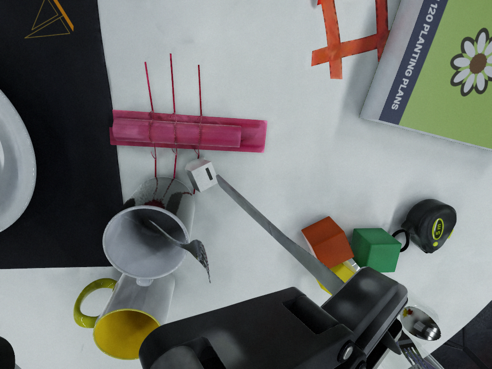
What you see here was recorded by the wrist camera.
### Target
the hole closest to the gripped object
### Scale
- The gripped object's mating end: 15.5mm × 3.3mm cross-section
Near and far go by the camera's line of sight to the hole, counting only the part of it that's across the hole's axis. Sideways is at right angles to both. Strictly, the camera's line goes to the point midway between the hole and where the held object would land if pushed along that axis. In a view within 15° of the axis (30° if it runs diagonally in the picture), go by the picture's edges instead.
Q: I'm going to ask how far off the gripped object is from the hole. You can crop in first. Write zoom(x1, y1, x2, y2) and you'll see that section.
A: zoom(160, 130, 260, 230)
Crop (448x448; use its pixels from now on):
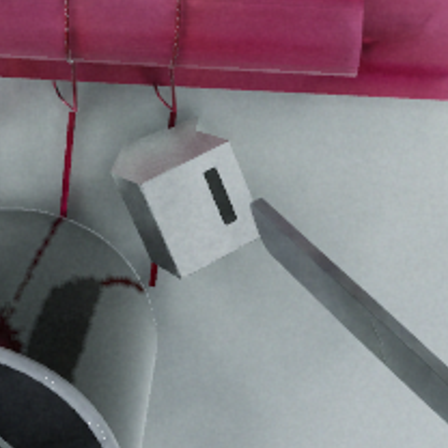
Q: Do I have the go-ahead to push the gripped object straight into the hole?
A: No. Swing the gripped object's back end 9° up in the image, pivoting on its leading end. Move the gripped object 2 mm up in the image and 1 mm away from the camera. Then slide it straight in.
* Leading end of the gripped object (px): (260, 221)
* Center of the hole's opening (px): (220, 196)
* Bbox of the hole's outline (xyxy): [202, 165, 238, 226]
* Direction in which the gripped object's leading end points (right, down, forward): [-0.44, -0.34, 0.83]
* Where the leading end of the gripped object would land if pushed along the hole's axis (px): (214, 201)
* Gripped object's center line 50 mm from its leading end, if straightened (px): (357, 262)
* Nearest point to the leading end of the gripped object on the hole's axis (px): (267, 215)
